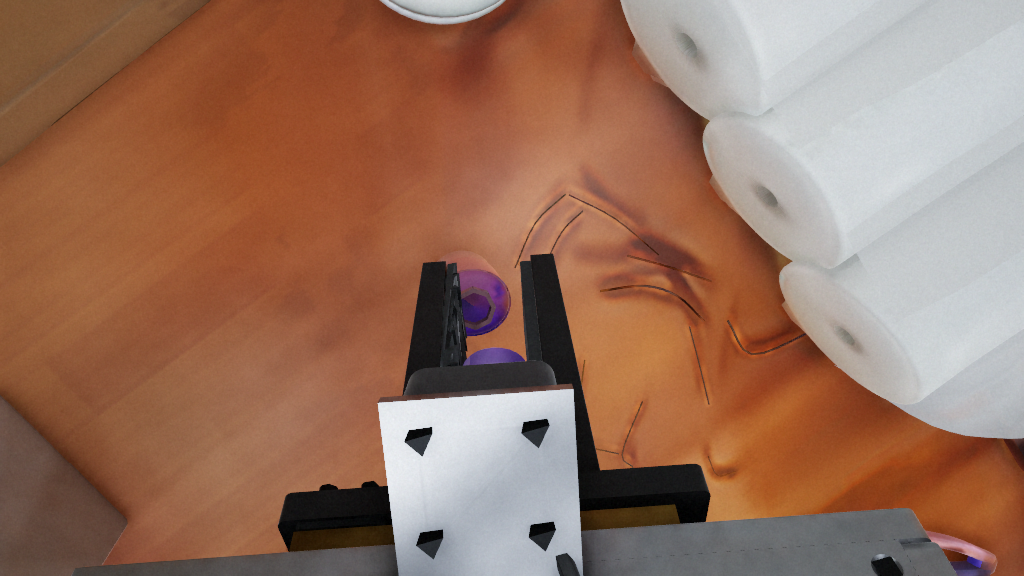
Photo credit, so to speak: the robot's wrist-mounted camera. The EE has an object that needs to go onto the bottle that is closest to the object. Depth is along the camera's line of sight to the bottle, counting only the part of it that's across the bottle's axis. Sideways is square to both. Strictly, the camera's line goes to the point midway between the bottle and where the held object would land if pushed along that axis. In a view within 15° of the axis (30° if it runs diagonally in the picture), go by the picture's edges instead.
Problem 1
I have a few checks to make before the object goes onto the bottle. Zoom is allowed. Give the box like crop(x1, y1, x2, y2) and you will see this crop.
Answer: crop(390, 250, 580, 440)
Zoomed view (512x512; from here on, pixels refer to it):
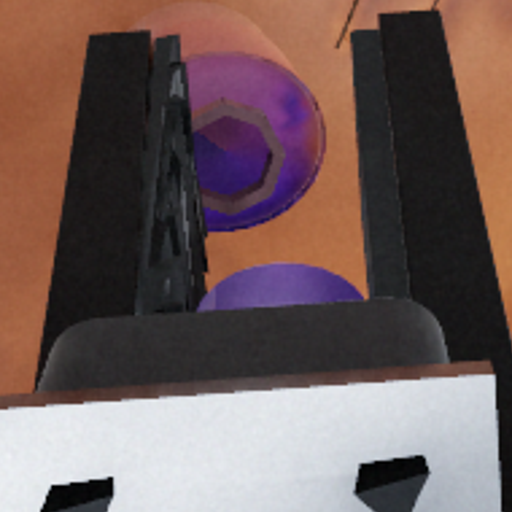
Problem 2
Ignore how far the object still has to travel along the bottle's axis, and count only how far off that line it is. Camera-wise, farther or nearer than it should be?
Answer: Farther
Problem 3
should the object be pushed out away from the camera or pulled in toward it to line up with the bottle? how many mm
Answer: pulled in toward the camera, 8.1 mm
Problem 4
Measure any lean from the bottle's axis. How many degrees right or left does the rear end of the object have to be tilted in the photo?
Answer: 13.2° right.
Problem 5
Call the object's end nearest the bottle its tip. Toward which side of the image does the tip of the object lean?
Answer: Right
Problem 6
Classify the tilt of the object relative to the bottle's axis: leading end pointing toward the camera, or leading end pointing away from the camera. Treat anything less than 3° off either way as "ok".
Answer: Toward
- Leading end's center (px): (282, 317)
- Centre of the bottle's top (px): (228, 159)
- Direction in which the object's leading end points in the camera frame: [-0.04, -0.59, 0.80]
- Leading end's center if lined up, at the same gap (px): (262, 242)
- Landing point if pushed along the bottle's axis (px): (246, 223)
